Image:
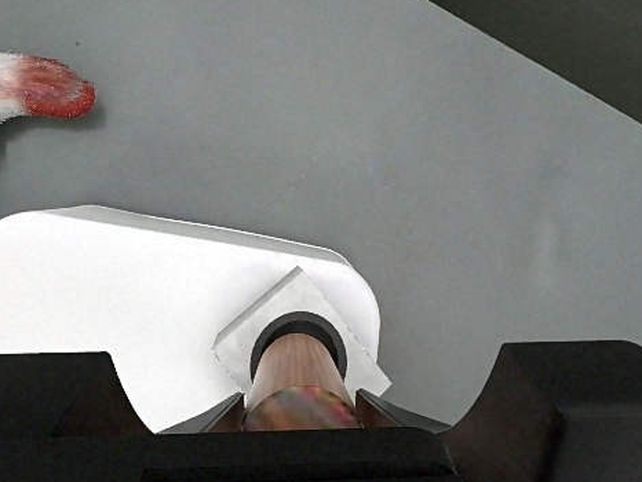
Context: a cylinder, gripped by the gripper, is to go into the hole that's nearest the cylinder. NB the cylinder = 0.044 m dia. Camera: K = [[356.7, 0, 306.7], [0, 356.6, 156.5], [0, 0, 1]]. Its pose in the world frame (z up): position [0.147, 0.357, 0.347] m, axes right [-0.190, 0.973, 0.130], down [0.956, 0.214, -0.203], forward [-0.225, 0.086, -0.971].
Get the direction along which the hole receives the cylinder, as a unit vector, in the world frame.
[0.00, 0.00, -1.00]

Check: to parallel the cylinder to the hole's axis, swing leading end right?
no

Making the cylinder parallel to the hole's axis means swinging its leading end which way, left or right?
left

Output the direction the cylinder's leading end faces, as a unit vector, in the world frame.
[0.08, 0.10, -0.99]

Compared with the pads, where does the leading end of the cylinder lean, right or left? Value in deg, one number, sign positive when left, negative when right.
0.9

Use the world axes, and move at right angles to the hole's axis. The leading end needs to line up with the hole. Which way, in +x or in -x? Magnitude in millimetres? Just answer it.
-x, 5.7 mm

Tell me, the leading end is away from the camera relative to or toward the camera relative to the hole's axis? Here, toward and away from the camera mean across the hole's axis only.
away

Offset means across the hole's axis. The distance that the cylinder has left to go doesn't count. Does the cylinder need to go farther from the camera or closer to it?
Closer to the camera, by 4.6 mm.

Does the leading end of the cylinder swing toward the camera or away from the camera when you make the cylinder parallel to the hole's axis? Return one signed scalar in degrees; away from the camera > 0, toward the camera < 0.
-6.5

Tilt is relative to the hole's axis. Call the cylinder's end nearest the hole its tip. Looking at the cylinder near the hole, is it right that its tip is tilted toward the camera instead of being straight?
No

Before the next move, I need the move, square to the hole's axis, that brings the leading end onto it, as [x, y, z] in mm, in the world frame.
[-5.7, 1.0, 0.0]
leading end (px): (296, 376)
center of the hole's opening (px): (299, 363)
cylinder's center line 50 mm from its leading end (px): (298, 410)
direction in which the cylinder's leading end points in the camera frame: [-0.05, 0.29, 0.95]
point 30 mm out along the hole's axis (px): (306, 385)
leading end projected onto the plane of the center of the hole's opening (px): (295, 373)
